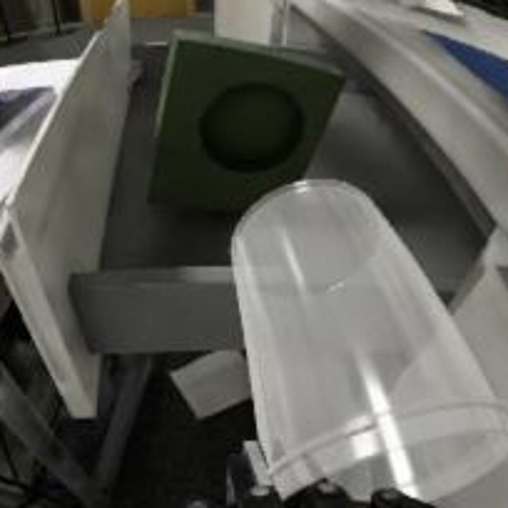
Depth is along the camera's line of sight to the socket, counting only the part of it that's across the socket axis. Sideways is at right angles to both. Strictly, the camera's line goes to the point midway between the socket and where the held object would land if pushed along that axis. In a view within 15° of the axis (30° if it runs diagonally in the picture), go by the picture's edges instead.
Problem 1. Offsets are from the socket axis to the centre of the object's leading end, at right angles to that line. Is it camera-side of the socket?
Yes.
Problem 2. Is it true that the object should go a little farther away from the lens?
Yes
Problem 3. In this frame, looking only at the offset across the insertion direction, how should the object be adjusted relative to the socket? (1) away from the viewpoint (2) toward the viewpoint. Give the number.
1
